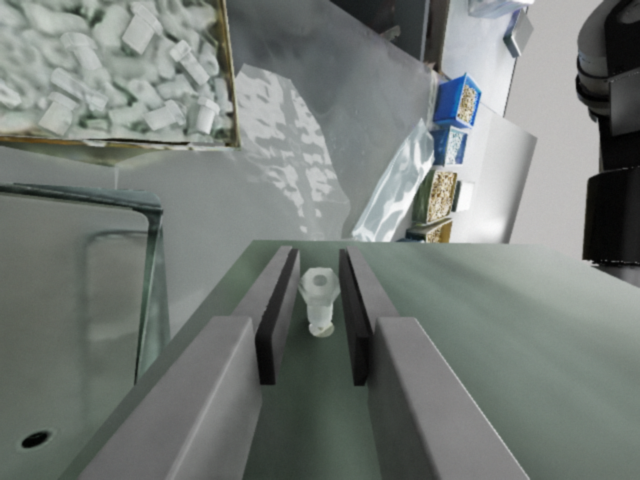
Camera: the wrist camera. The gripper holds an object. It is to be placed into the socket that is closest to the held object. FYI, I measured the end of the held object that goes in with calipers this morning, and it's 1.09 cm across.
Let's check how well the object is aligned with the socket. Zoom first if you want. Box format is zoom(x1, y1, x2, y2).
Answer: zoom(240, 210, 380, 350)
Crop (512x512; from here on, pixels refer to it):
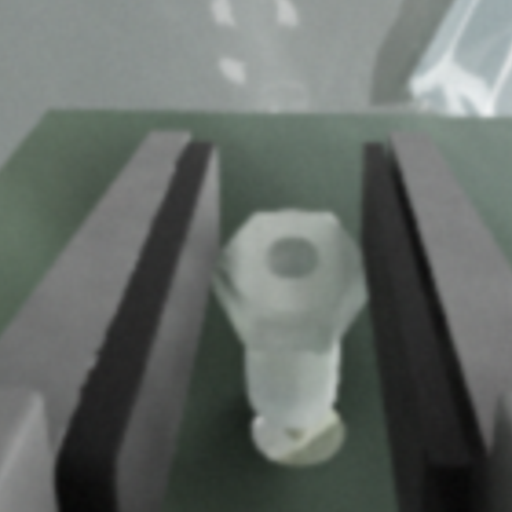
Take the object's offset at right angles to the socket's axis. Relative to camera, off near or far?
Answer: Far
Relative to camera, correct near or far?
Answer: Near
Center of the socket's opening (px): [298, 426]
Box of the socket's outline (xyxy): [251, 391, 345, 466]
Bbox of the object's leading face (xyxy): [247, 351, 336, 432]
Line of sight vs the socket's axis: 43°
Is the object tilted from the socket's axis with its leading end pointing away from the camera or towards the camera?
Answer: Away
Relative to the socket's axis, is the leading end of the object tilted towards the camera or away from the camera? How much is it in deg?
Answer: Away, 14°
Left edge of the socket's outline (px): [251, 426]
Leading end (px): [292, 390]
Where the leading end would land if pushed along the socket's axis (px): [292, 403]
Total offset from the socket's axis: 3.8 mm
